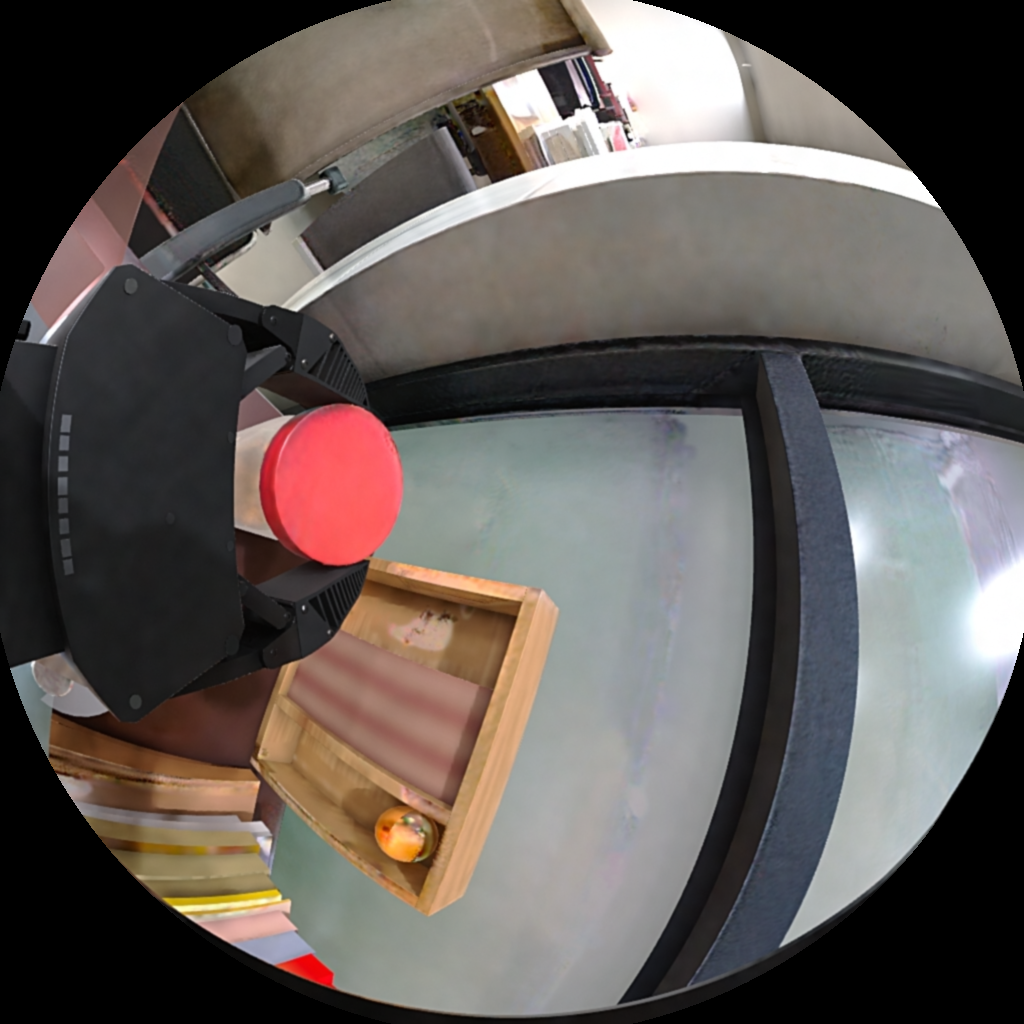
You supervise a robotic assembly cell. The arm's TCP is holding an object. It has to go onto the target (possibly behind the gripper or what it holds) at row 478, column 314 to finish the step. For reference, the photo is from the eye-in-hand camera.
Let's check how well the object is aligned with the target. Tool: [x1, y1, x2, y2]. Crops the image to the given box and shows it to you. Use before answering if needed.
[200, 310, 490, 600]
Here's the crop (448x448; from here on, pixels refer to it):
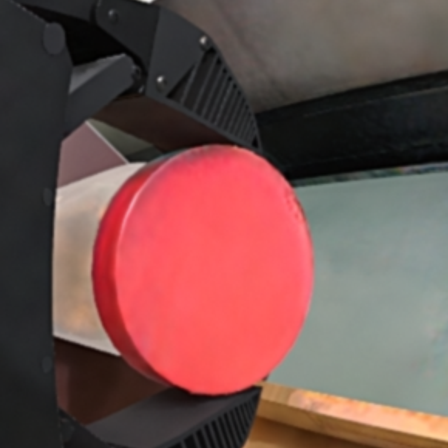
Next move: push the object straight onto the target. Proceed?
No. Shift the object 3.2 mm toward the top of the picture and 3.9 mm to the far side. Then push it straight on.
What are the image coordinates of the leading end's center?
[198, 269]
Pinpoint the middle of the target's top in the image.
[176, 259]
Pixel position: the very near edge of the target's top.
[89, 260]
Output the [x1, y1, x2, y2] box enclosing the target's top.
[91, 164, 248, 355]
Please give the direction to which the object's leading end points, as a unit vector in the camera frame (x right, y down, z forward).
[-0.88, -0.06, 0.47]
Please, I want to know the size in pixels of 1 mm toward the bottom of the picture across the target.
3.0
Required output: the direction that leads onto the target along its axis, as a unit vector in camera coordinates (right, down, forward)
[-0.88, -0.06, 0.47]
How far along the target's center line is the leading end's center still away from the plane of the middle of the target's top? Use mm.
20.3 mm
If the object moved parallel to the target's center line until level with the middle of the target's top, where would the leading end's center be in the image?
[166, 269]
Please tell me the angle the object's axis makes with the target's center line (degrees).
0 degrees
